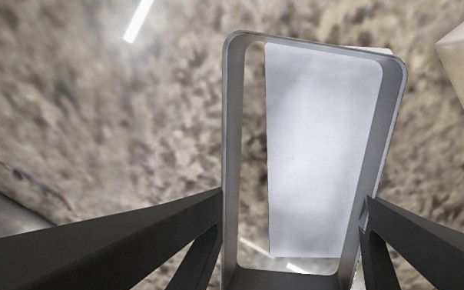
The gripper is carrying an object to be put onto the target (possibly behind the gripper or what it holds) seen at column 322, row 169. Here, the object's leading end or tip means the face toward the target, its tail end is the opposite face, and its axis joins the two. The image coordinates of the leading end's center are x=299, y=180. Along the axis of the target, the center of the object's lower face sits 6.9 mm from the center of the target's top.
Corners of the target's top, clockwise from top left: x=263, y=39, x=395, y=48, x=362, y=258, x=268, y=257
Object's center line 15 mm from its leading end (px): x=298, y=197
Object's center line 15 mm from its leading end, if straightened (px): x=298, y=197
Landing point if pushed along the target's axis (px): x=300, y=173

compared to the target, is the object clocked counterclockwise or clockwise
clockwise

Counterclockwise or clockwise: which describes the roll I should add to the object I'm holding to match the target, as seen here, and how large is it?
Counterclockwise, 5°.

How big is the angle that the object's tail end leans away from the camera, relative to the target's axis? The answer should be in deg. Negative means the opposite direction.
0
